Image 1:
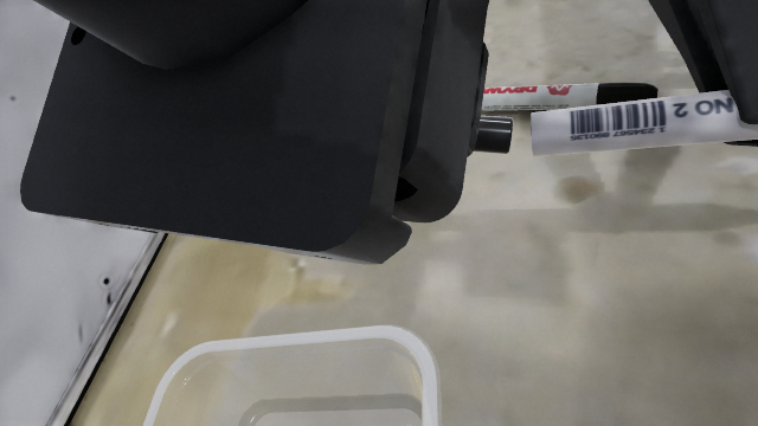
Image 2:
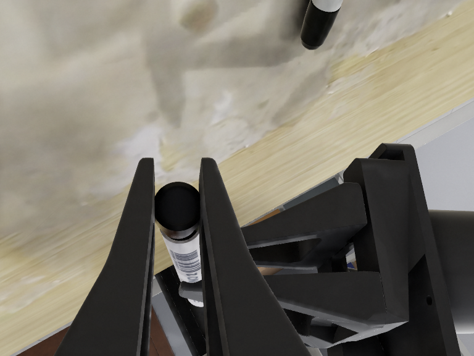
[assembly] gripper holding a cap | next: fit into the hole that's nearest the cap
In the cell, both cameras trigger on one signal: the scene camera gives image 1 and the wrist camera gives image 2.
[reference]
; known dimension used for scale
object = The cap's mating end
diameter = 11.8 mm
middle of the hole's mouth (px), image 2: [180, 222]
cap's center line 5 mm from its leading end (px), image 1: [494, 134]
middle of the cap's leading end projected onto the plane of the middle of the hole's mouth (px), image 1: [532, 133]
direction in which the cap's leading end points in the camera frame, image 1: [0.97, 0.11, -0.22]
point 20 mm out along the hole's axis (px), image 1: [470, 140]
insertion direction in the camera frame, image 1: [0.92, -0.03, -0.39]

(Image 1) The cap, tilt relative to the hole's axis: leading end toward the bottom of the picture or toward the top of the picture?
down

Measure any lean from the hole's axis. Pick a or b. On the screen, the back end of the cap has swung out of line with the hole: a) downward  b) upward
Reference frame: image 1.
b
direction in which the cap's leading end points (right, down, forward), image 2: [-0.11, 0.24, 0.96]

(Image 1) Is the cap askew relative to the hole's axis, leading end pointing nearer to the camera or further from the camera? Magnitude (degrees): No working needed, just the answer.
further, 9°

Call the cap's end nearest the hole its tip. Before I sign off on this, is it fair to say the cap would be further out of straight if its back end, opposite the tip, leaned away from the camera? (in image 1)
No
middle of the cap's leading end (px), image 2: [178, 220]
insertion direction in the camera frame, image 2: [0.00, 0.43, 0.90]

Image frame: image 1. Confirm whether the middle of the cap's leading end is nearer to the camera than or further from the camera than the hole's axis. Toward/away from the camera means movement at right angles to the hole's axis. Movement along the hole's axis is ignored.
nearer

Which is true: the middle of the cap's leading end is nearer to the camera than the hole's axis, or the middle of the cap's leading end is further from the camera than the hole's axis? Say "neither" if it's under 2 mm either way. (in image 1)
neither
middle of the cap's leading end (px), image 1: [510, 135]
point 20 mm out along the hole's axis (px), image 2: [174, 198]
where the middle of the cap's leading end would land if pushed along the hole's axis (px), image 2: [180, 227]
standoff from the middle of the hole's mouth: 7 mm
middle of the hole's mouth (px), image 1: [532, 134]
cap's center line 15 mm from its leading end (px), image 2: [178, 211]

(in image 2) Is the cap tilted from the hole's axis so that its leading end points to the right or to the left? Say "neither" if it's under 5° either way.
neither

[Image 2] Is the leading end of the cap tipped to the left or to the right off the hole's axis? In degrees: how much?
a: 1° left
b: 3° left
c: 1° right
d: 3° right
b
